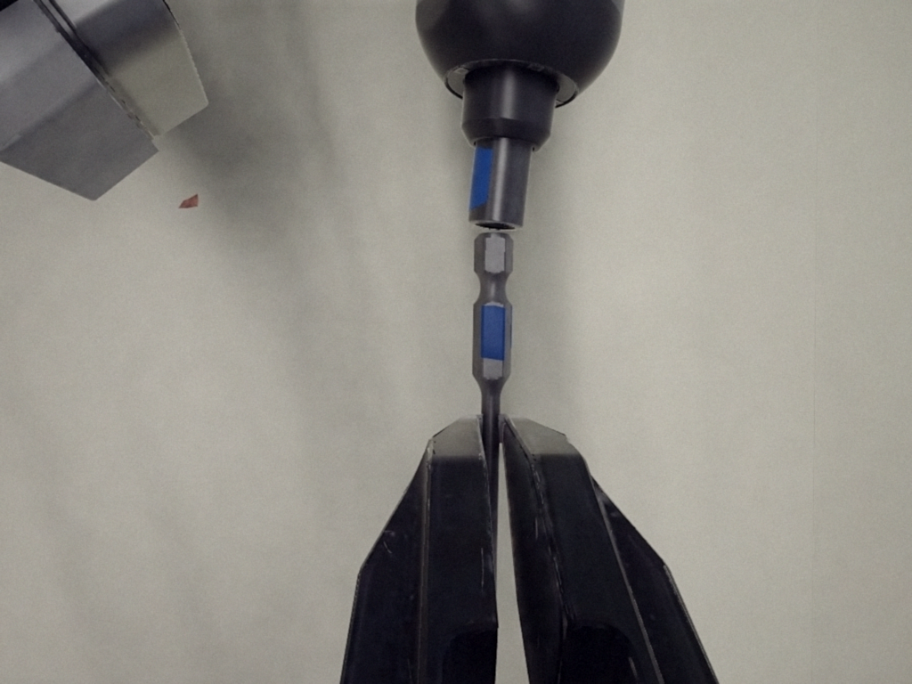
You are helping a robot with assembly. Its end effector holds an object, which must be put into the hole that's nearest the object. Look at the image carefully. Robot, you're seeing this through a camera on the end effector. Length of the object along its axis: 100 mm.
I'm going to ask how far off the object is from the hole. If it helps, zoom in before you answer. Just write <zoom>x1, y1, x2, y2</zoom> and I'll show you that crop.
<zoom>430, 190, 610, 370</zoom>
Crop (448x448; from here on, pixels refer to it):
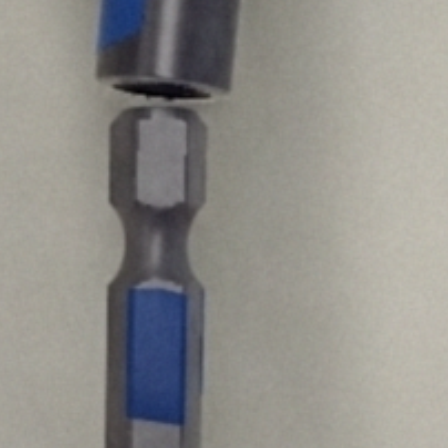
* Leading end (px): (158, 109)
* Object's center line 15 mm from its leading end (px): (154, 317)
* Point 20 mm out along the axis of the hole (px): (131, 362)
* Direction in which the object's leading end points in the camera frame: [0.01, -1.00, -0.07]
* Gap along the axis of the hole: 2 mm
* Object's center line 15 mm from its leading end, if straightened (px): (135, 316)
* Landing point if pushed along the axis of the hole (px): (161, 88)
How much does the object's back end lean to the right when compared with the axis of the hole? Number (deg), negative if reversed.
5
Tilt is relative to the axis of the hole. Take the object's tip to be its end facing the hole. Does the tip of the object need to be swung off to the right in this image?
Yes.
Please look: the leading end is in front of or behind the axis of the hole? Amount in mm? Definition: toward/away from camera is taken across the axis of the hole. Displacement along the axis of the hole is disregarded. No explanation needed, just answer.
2 mm in front
